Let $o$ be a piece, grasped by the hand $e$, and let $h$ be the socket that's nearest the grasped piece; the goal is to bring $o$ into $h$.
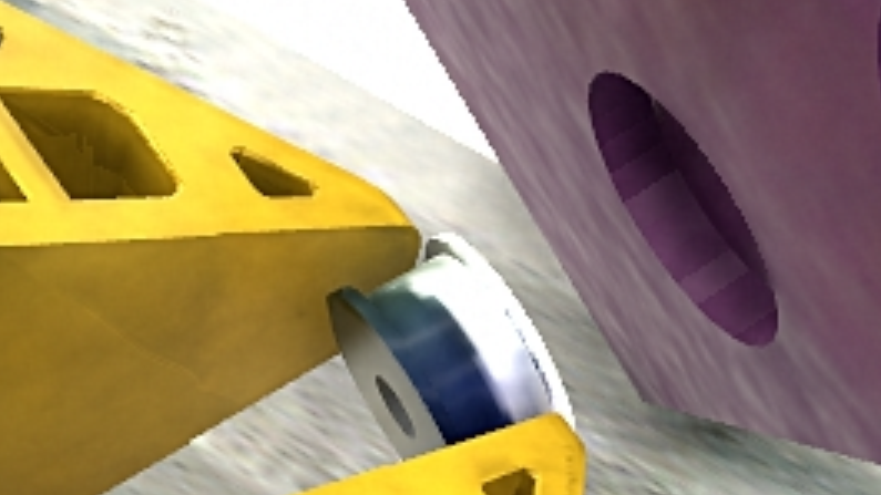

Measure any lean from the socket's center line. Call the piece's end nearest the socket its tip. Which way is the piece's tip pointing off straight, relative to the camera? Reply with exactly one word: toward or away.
away

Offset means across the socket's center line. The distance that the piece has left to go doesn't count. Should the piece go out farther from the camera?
No

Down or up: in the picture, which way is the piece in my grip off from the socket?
down

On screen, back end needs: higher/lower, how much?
Lower, 3°
